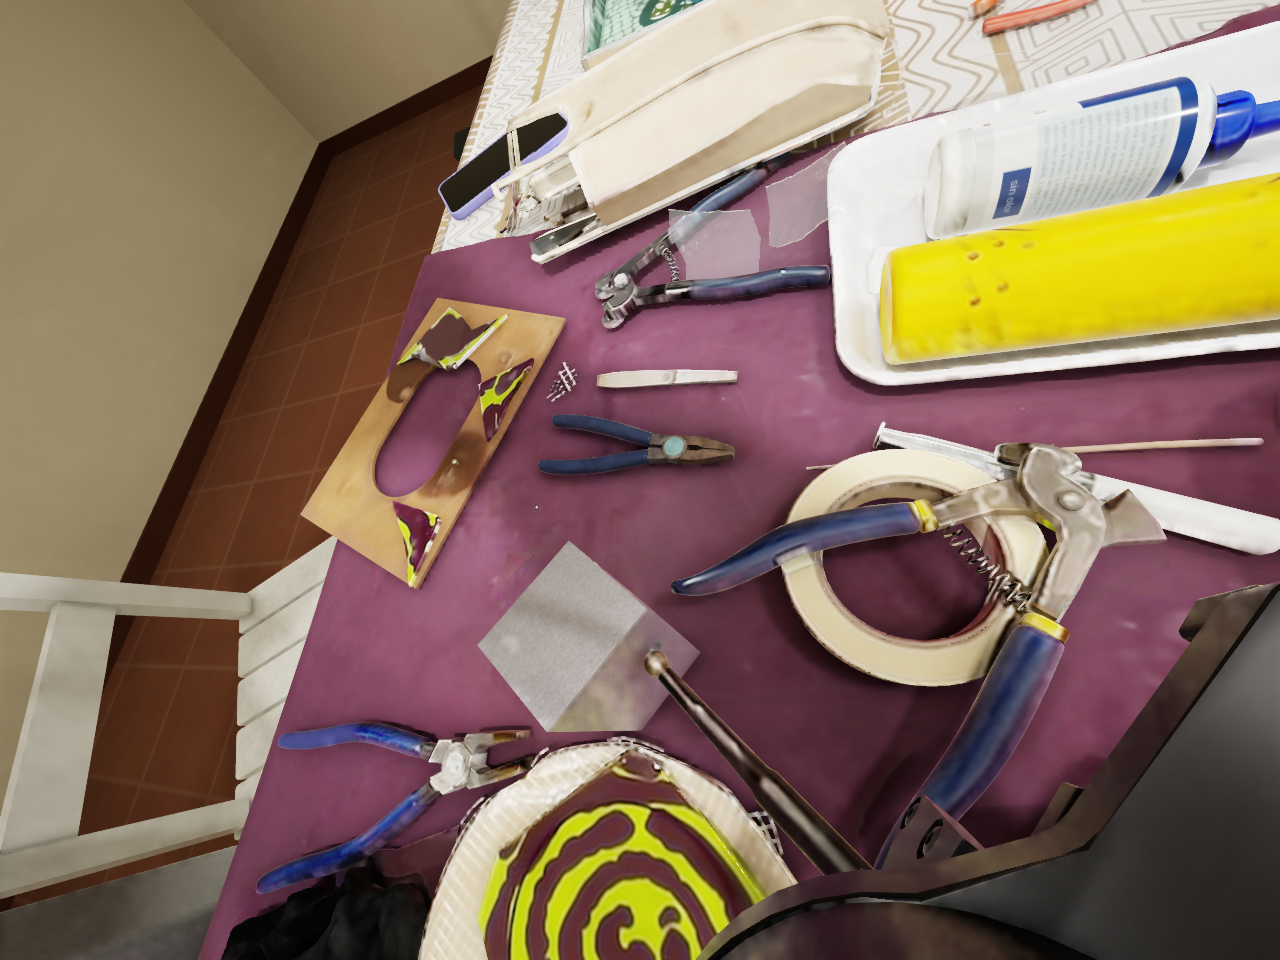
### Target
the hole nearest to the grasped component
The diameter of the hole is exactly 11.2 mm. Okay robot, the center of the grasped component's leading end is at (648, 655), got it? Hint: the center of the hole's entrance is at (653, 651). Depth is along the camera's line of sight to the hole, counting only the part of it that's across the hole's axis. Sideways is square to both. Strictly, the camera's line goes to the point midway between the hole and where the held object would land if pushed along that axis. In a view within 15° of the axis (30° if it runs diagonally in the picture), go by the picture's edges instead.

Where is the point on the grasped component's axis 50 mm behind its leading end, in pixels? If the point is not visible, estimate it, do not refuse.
(747, 760)
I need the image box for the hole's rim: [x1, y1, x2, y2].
[643, 640, 662, 663]
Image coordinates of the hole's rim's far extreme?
(656, 654)
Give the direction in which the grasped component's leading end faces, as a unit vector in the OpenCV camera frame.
[-0.61, -0.41, 0.68]
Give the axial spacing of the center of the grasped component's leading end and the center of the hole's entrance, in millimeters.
2.3 mm
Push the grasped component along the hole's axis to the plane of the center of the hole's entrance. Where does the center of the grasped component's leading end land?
(644, 651)
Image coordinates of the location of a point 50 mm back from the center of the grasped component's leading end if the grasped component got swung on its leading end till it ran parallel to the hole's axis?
(756, 757)
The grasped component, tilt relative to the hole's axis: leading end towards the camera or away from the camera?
away
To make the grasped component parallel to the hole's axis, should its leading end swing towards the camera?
yes
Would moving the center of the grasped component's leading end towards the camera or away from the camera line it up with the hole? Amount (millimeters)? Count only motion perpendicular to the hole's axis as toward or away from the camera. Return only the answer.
away, 10.1 mm
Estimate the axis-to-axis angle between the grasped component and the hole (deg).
12°
